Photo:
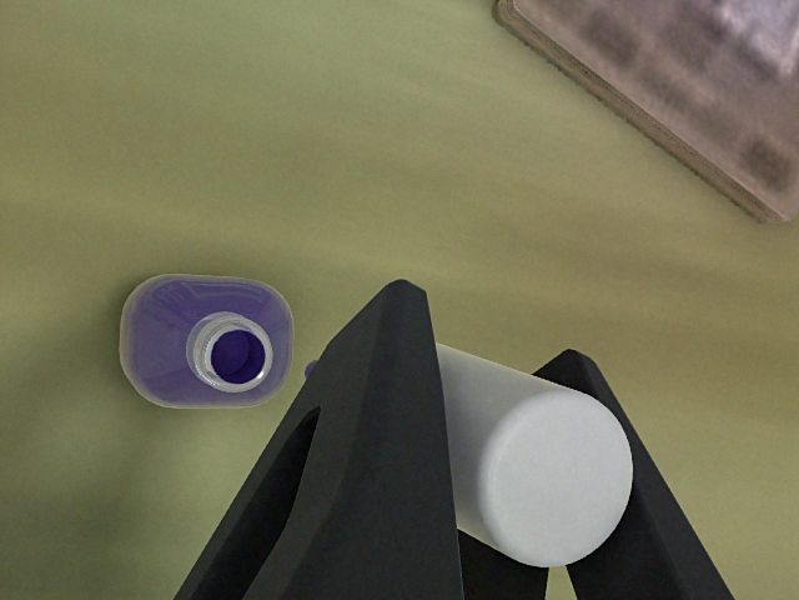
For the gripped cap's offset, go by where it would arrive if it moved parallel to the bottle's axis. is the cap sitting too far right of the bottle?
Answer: yes
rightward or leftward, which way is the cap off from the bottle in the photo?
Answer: rightward
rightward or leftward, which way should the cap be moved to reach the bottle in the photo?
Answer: leftward
